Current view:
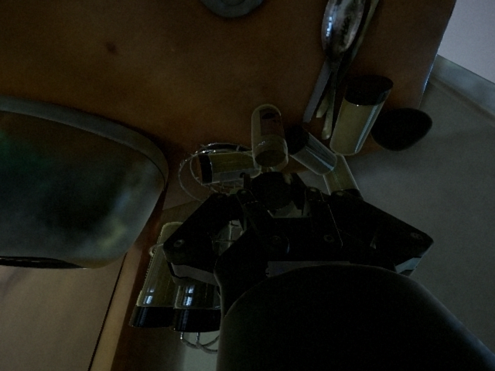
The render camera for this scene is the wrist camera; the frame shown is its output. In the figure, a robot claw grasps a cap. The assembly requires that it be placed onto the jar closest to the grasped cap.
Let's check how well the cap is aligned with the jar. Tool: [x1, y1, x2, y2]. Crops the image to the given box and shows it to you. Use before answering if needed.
[230, 120, 340, 230]
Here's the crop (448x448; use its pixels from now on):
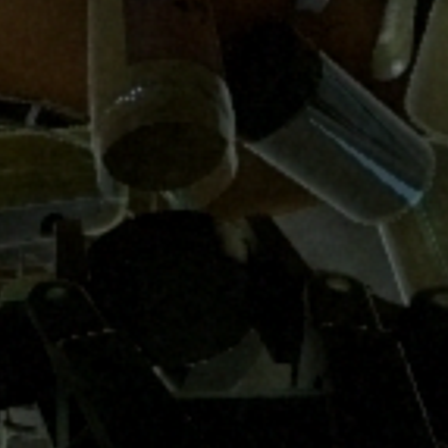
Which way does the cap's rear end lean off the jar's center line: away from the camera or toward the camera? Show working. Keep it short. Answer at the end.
Leading end at [165, 274]
10 mm back along its center line: [170, 304]
If it were straight, that would be at [168, 308]
The difference has a component of 3.5 px toward the camera
At about 2.08 px/mm, that's 3.5 / 2.08 = 1.7 mm
Its rear end leans asin(1.7 / 10) = 10° that way, so its leading end points away from the camera
Answer: Toward
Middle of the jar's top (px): [163, 150]
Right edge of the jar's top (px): [228, 142]
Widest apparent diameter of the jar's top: 129 px
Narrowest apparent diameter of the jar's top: 89 px
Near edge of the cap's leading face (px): [157, 210]
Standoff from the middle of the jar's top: 45.0 mm
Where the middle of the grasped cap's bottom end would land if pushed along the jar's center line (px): [152, 147]
